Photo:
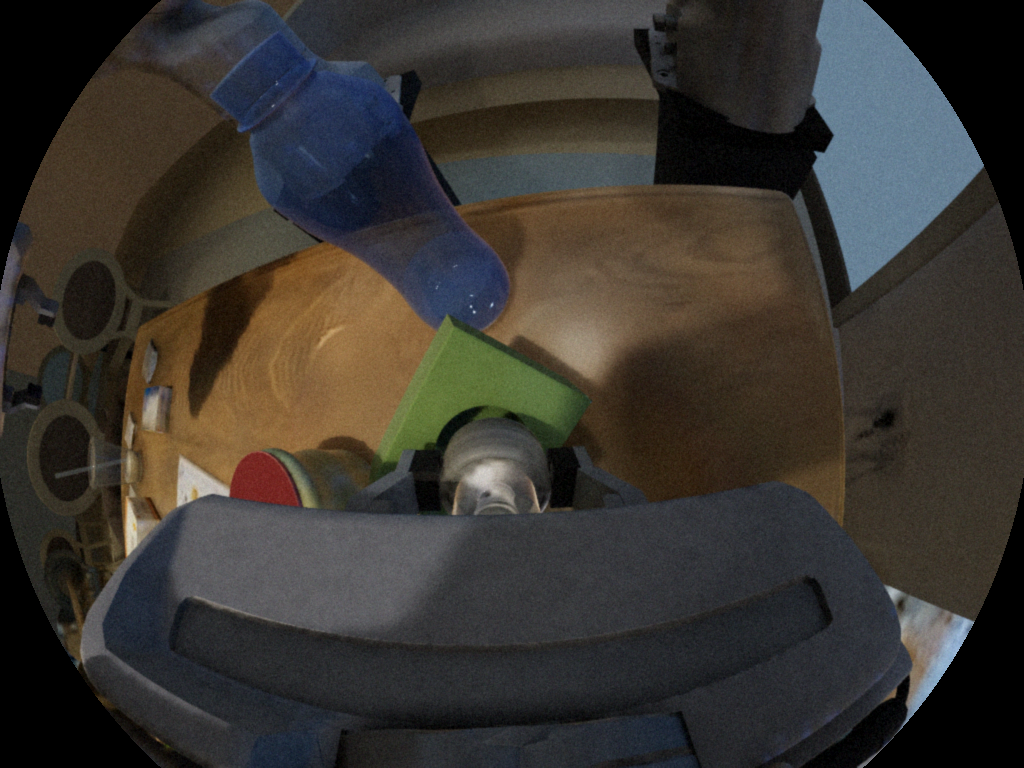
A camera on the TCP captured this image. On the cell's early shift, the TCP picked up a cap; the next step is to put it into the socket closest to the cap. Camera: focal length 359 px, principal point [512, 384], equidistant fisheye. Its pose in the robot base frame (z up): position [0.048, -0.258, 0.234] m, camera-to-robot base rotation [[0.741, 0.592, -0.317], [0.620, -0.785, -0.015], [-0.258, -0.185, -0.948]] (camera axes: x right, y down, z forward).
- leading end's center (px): [494, 460]
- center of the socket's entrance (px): [483, 449]
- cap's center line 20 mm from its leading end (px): [495, 491]
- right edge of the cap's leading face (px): [542, 447]
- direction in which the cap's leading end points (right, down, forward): [-0.06, -0.35, 0.93]
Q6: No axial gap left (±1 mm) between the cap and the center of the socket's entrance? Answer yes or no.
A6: no
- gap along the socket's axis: 13 mm
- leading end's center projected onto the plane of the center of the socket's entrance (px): [487, 444]
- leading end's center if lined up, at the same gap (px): [489, 466]
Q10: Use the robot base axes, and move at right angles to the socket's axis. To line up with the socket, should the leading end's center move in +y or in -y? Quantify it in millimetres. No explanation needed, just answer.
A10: 3 mm -y
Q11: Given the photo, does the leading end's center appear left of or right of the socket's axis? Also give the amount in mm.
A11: 2 mm right
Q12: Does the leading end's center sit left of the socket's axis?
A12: no
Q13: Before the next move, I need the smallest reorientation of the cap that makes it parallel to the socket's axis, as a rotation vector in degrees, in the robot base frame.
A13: [-5, 9, 6]
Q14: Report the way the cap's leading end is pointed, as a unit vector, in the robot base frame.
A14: [-0.55, 0.22, -0.81]
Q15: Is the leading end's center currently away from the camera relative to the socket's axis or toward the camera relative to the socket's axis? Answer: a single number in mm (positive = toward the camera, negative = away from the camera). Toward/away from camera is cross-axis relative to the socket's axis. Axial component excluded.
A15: 2
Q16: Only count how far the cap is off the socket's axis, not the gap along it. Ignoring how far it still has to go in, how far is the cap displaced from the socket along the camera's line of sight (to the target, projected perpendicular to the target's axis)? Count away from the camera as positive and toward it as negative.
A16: -2 mm
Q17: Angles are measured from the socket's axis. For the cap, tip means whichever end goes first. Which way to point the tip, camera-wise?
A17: Toward the camera.
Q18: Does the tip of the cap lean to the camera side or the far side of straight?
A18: It leans to the far side, by 3.6°.
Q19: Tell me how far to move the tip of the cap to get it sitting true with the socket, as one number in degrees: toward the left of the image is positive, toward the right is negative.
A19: 10.7°
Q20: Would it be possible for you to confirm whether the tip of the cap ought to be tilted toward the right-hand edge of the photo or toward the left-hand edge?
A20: It ought to be tilted toward the left-hand edge.
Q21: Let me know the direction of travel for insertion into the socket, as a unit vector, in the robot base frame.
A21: [-0.68, 0.10, -0.73]
